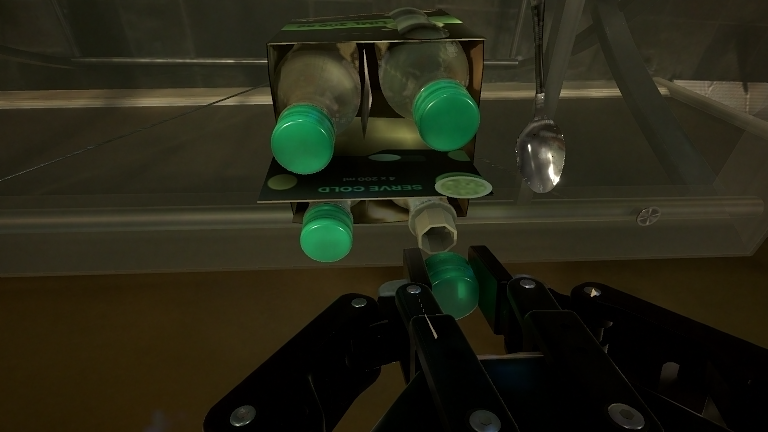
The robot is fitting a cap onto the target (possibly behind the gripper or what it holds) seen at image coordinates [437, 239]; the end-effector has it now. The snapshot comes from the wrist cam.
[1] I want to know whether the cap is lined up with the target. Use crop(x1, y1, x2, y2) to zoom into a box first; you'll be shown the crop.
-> crop(380, 220, 500, 340)
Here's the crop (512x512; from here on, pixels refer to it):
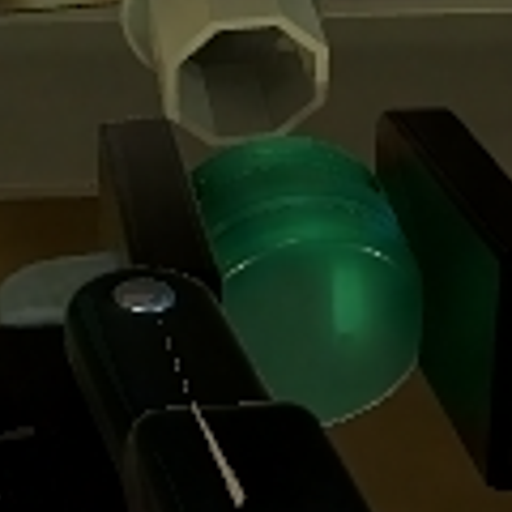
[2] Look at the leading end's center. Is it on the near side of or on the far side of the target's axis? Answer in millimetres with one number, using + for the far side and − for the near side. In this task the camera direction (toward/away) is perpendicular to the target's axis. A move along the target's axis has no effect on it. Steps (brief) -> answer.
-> Leading end at (271, 232), target at (245, 83)
Gap along the axis ≈ 22.3 mm
Pushed straight on, it lands at (235, 98)
Its miss has a component of 12.0 px to the far side
Scale that way ≈ 6.5 px/mm
Offset = 12.0 / 6.5 = 1.8 mm
So: 1.8
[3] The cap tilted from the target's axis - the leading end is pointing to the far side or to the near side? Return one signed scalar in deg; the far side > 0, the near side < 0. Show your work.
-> If it were straight, the cap would be seen about 46° from end-on
It's seen about 39° from end-on
Its tail end leans 46 - 39 = 7° to the near side, so its leading end points to the far side
So: 7
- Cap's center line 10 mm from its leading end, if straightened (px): (289, 302)
